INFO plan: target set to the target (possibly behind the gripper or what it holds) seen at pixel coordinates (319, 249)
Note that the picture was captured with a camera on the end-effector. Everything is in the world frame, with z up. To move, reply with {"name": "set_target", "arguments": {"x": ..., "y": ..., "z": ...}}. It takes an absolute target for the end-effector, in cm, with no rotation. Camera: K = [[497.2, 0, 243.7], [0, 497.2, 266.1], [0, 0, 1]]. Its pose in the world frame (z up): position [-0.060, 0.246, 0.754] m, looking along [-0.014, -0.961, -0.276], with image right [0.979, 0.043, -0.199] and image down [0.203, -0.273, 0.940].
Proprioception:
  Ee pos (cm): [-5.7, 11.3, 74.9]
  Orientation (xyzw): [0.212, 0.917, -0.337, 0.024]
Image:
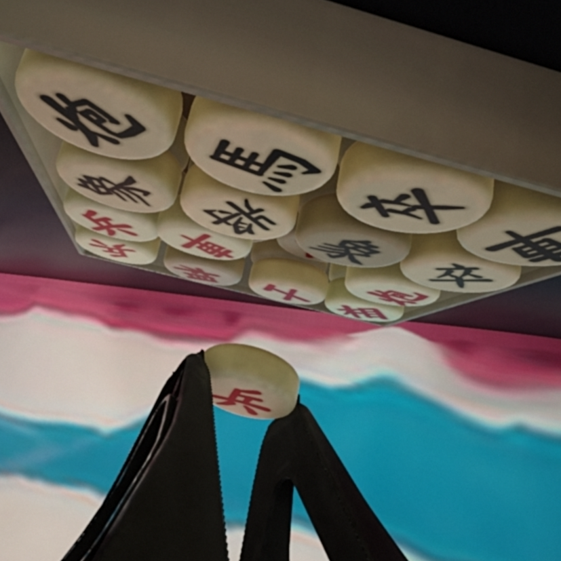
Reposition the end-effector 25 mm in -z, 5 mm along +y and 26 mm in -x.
{"name": "set_target", "arguments": {"x": -8.3, "y": 11.8, "z": 72.4}}
